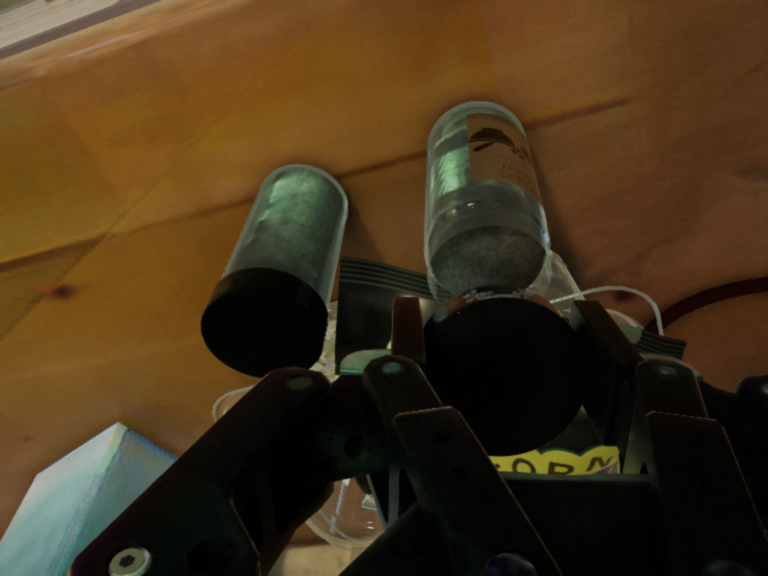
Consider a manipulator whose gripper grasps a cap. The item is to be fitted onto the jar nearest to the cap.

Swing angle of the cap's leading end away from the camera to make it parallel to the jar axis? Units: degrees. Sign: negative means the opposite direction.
-24.2
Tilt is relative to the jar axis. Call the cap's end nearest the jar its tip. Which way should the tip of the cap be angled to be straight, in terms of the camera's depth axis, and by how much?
Toward the camera, 24.2°
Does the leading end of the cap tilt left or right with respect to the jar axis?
left
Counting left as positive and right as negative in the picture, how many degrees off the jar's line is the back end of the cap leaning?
-5.0°
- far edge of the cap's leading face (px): (505, 433)
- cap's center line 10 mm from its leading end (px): (499, 376)
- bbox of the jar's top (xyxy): [431, 213, 544, 302]
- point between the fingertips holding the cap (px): (493, 329)
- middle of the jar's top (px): (487, 260)
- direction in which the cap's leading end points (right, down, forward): [0.05, -0.27, 0.96]
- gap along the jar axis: 43.9 mm
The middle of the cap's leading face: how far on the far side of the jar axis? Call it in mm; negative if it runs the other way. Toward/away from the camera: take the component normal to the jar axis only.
1.6
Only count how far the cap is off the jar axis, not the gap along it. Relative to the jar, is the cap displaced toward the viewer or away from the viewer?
Away from the viewer
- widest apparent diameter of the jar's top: 113 px
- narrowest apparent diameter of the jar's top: 88 px
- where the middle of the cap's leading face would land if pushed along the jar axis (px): (486, 264)
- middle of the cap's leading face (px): (495, 361)
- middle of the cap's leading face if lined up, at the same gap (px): (496, 357)
